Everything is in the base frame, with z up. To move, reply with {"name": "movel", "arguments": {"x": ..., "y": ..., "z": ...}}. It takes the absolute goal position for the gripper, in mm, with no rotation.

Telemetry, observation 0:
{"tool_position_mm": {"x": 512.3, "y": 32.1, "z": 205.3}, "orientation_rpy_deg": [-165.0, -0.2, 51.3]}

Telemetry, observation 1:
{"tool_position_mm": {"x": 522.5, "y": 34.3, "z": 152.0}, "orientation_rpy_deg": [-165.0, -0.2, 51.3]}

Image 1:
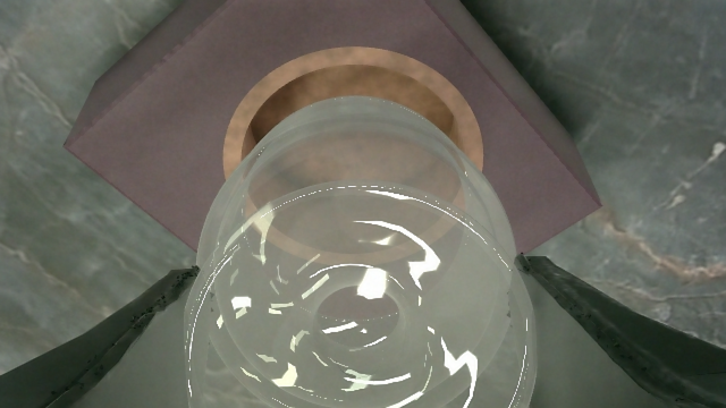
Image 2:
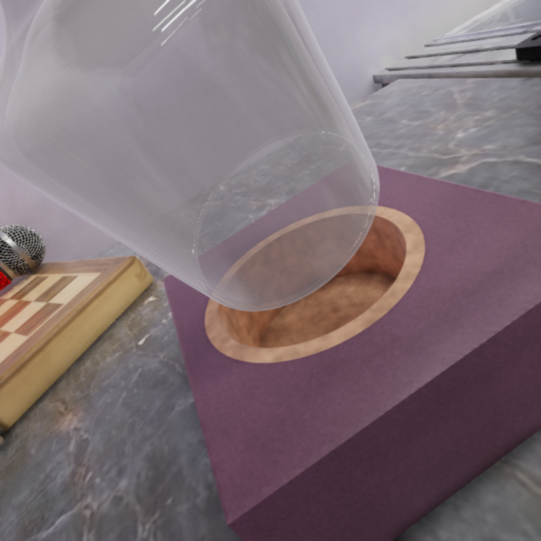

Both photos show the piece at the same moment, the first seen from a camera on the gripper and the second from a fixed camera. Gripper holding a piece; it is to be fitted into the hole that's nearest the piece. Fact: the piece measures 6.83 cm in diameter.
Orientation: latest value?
[-165.0, -0.2, 51.3]
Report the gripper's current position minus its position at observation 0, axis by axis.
{"x": 10.2, "y": 2.2, "z": -53.3}
